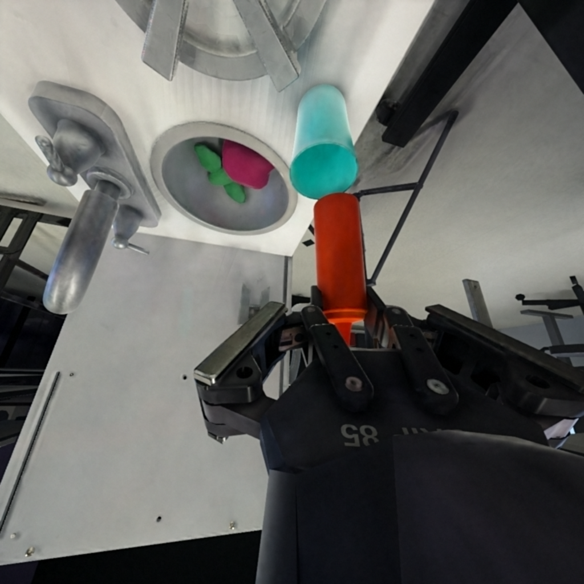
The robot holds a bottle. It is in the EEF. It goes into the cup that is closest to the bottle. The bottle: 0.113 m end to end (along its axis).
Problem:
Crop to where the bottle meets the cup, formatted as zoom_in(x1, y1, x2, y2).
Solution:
zoom_in(180, 90, 490, 400)
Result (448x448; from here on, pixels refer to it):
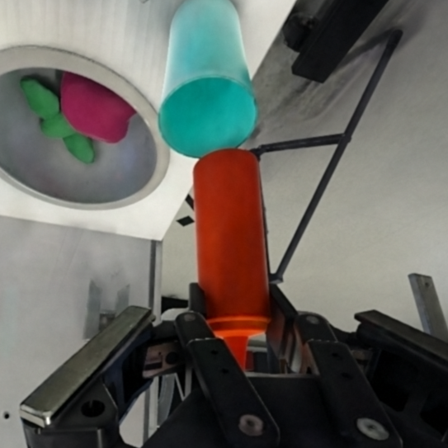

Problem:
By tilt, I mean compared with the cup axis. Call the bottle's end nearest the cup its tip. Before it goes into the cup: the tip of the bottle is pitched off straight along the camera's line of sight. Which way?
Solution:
Toward the lens

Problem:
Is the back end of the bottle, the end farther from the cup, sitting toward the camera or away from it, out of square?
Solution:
Away from it

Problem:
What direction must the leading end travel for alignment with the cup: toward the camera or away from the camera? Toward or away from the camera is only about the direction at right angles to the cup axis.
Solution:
toward

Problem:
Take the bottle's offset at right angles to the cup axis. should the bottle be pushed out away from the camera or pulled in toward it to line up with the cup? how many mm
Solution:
pulled in toward the camera, 25.6 mm

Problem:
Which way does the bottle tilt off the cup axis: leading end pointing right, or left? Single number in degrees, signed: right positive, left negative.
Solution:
-1

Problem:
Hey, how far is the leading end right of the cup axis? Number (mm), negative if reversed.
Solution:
8.4

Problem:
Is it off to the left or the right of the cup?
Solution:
right
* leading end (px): [224, 167]
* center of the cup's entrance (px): [206, 123]
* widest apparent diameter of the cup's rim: 96 px
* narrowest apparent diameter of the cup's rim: 78 px
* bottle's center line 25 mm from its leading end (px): [227, 208]
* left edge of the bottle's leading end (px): [192, 171]
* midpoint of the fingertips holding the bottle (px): [230, 299]
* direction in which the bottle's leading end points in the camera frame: [-0.01, -0.97, 0.23]
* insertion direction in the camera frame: [0.03, -0.94, 0.34]
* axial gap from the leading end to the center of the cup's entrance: 6.2 mm
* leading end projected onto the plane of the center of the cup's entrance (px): [224, 158]
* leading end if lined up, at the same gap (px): [206, 132]
